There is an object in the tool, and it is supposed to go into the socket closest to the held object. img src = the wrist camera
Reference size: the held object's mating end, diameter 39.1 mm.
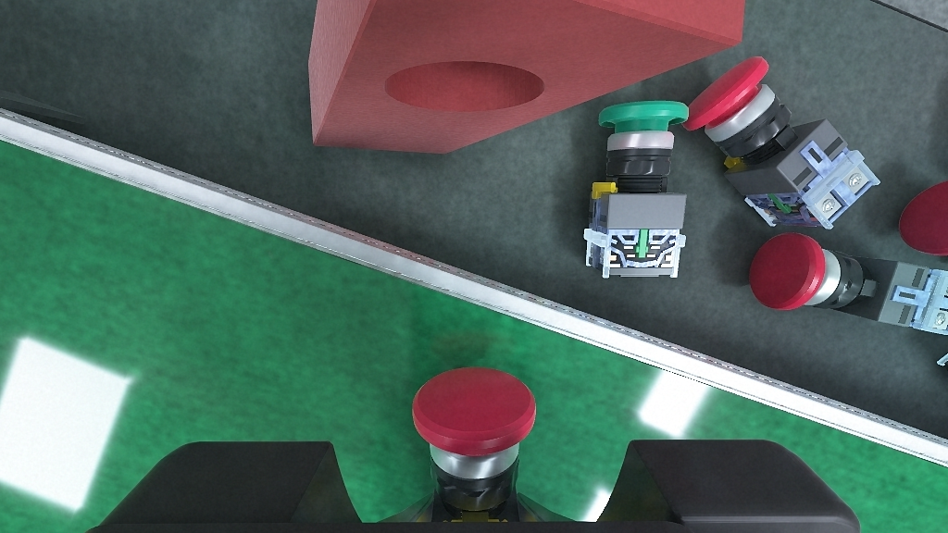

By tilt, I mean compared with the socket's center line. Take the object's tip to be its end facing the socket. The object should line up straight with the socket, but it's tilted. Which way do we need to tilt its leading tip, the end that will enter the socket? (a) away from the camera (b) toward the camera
a

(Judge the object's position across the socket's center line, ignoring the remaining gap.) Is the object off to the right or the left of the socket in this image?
The right

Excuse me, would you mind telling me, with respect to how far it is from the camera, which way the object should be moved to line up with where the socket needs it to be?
Nearer the camera

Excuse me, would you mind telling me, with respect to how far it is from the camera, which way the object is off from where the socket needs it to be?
Too far from the camera

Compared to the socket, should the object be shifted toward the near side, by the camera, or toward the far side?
Toward the near side, 12.7 mm.
